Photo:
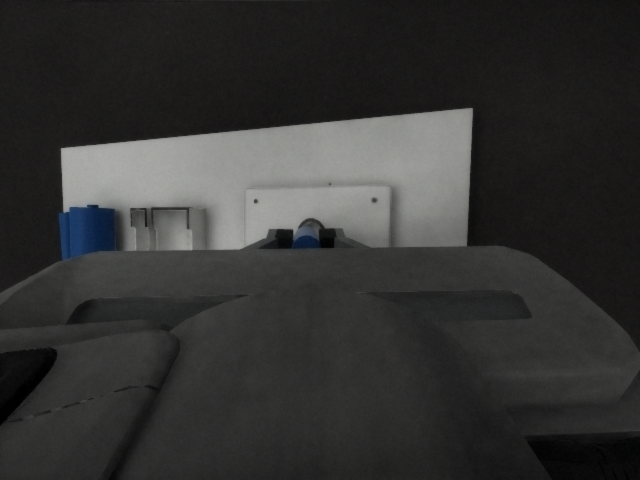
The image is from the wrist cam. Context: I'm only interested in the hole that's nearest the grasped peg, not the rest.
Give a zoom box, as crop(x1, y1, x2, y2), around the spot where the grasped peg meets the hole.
crop(240, 190, 340, 290)
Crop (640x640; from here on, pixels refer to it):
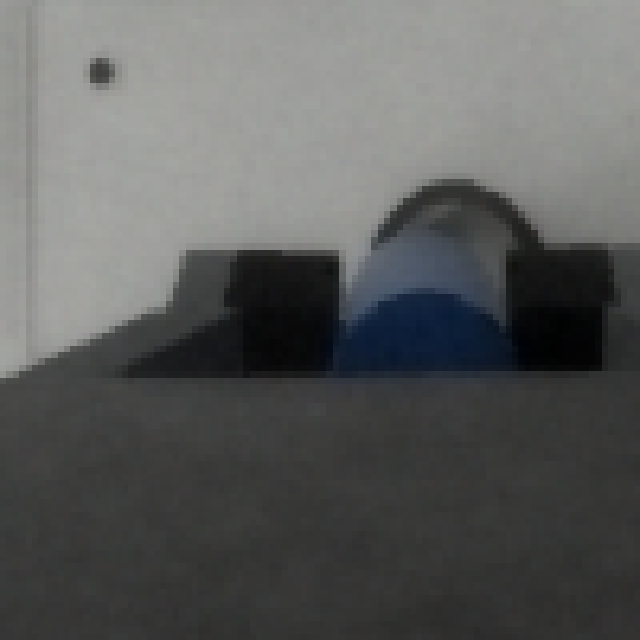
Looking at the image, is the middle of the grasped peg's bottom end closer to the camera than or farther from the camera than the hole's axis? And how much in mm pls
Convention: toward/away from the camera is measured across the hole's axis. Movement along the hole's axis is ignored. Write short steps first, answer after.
Leading end at (422, 304), hole at (455, 278)
Gap along the axis ≈ 9.7 mm
Pushed straight in, it lands at (453, 300)
Its miss has a component of 3.8 px farther from the camera
Scale that way ≈ 8.29 px/mm
Offset = 3.8 / 8.29 = 0.5 mm
So: 0.5 mm farther
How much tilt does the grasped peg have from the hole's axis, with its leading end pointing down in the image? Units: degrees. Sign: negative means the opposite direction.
-8
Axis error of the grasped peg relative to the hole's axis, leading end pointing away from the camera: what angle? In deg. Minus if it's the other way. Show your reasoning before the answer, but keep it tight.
Leading end at (422, 304)
30 mm back along its center line: (422, 352)
If it were straight, that would be at (305, 321)
The difference has a component of 103.5 px closer to the camera
At about 9.87 px/mm, that's 103.5 / 9.87 = 10.5 mm
Its rear end leans asin(10.5 / 30) = 20° that way, so its leading end points farther from the camera
So: 20
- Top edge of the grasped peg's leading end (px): (413, 231)
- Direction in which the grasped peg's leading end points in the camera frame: [-0.05, -0.15, 0.99]
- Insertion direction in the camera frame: [0.32, -0.06, 0.94]
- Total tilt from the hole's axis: 22°
